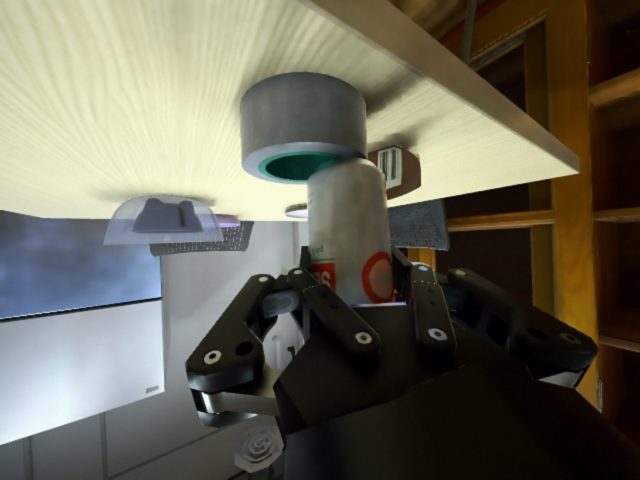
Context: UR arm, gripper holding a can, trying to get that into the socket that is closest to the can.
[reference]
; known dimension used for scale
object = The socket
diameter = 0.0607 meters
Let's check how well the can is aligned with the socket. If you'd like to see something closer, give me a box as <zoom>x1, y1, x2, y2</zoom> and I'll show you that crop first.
<zoom>180, 100, 480, 400</zoom>
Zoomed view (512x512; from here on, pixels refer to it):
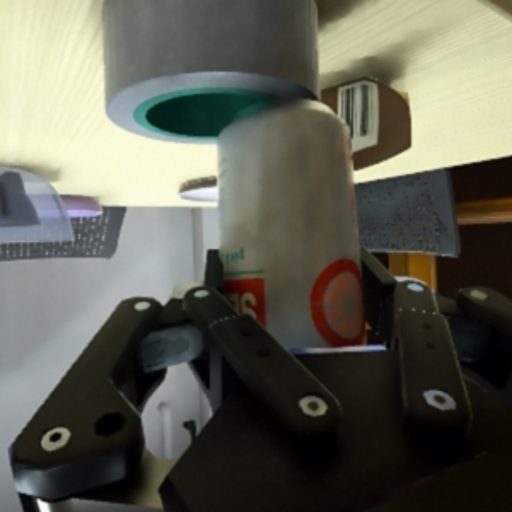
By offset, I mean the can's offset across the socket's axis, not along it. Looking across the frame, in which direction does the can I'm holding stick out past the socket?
To the right.
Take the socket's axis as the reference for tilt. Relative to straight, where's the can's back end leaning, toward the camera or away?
It's leaning toward the camera.
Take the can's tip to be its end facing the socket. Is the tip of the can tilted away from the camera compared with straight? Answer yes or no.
yes
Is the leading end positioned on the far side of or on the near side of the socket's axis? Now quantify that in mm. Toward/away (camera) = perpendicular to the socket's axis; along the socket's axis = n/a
Can't tell exactly from this view: probably between 5 mm to the near side and 5 mm to the far side. I'd look again from closer, or from another side.
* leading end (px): [281, 123]
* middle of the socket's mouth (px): [214, 118]
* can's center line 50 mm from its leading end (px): [286, 235]
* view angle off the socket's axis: 72°
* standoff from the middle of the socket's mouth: 4 mm
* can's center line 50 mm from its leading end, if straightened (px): [285, 236]
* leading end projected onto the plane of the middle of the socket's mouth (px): [280, 113]
